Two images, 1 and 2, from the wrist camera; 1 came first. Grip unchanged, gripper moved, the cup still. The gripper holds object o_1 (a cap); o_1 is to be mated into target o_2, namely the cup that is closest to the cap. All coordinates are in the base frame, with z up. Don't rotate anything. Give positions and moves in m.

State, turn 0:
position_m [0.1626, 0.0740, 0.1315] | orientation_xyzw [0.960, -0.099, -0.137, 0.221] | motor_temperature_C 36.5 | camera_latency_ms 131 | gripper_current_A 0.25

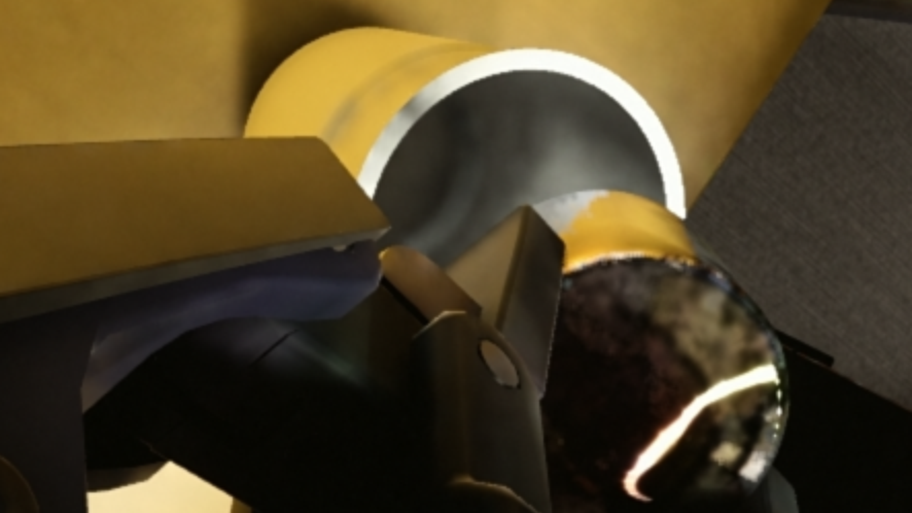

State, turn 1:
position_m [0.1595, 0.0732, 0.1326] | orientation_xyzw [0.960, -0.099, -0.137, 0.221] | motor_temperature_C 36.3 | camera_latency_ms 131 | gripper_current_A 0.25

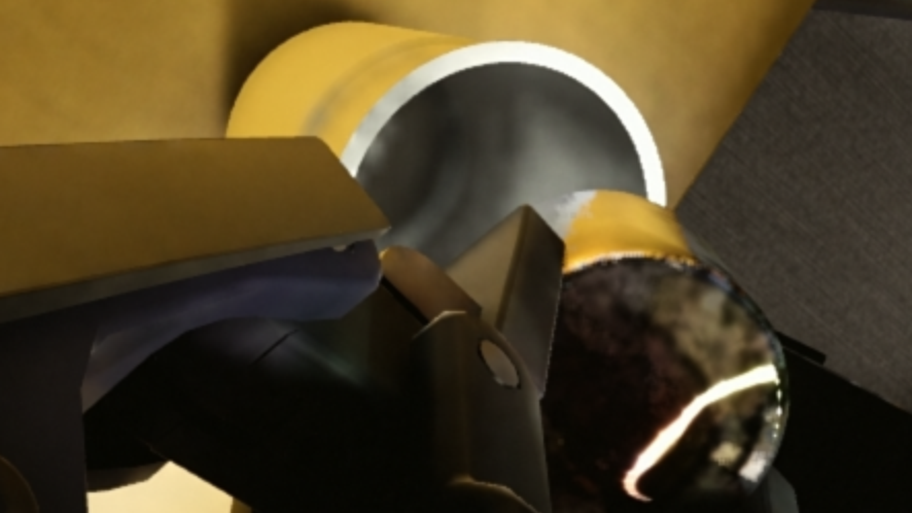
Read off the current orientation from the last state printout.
[0.960, -0.099, -0.137, 0.221]
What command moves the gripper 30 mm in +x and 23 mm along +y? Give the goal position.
[0.1895, 0.0962, 0.1326]
